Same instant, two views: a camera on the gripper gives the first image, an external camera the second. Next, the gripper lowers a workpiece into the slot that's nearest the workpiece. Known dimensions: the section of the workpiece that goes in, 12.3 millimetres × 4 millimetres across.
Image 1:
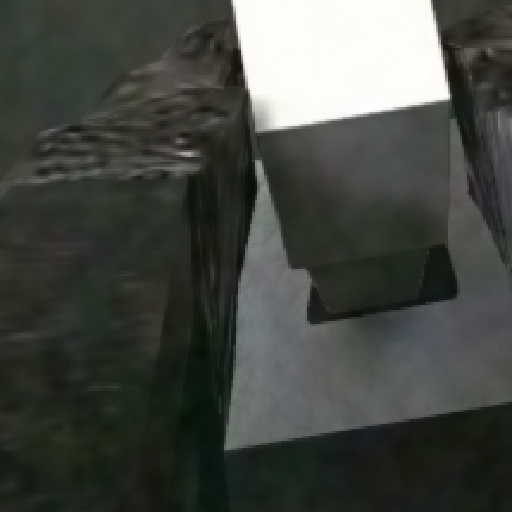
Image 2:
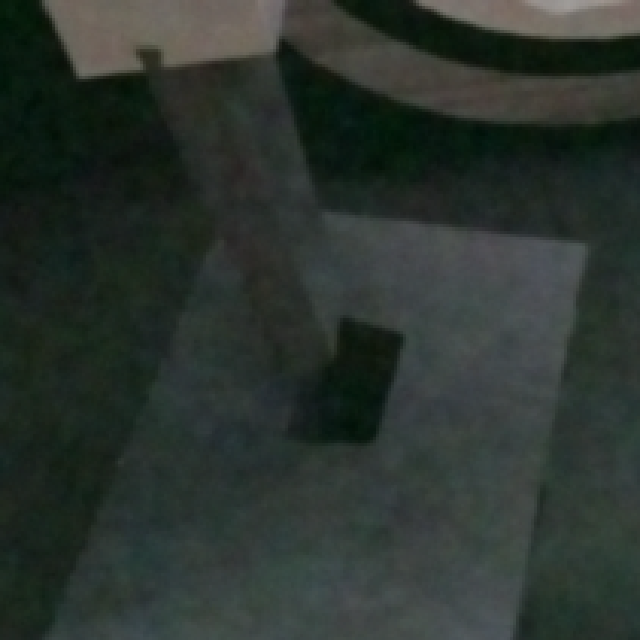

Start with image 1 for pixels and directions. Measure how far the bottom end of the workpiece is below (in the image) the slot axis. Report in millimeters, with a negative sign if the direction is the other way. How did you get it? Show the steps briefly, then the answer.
Leading end at (369, 286), slot at (380, 280)
Gap along the axis ≈ 4.1 mm
Pushed straight in, it lands at (383, 304)
Its miss has a component of 24.4 px toward the bottom of the picture
Scale that way ≈ 9.55 px/mm
Offset = 24.4 / 9.55 = 2.6 mm
=> 2.6

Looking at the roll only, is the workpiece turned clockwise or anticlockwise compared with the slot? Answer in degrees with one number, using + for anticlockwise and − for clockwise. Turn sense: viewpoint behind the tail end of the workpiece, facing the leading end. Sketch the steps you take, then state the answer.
Across its leading end, its midline runs from (324, 294) to (415, 278)
Matched to the slot, that would run from (323, 291) to (416, 282)
So it's rolled about 5° anticlockwise
=> 5

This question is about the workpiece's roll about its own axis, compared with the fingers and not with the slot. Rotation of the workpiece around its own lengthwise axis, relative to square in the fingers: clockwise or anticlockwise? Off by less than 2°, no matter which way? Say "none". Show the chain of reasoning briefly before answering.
Across its leading end, its midline runs from (324, 294) to (415, 278)
Square in the fingers, that would run from (323, 289) to (416, 283)
So it's rolled about 6° anticlockwise
=> anticlockwise

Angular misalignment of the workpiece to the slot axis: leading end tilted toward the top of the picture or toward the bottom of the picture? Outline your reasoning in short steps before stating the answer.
Leading end at (369, 286)
50 mm back along its center line: (347, 111)
If it were straight, that would be at (161, 20)
The difference has a component of 107.5 px toward the bottom of the picture
At about 11.72 px/mm, that's 107.5 / 11.72 = 9.2 mm
Its tail end leans asin(9.2 / 50) = 11° that way, so its leading end points toward the top of the picture
=> up

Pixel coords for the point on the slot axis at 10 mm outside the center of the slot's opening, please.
(347, 236)

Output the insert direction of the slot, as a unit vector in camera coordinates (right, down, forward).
[0.36, 0.47, 0.81]

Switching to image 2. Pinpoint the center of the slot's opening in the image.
(347, 380)

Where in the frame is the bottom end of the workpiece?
(315, 334)

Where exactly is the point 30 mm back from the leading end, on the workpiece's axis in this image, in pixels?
(201, 14)

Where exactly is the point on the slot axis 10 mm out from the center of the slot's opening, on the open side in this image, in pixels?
(352, 271)

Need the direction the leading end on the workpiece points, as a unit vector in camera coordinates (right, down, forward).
[0.28, 0.41, 0.87]

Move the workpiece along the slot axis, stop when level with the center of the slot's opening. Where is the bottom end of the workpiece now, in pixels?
(314, 377)
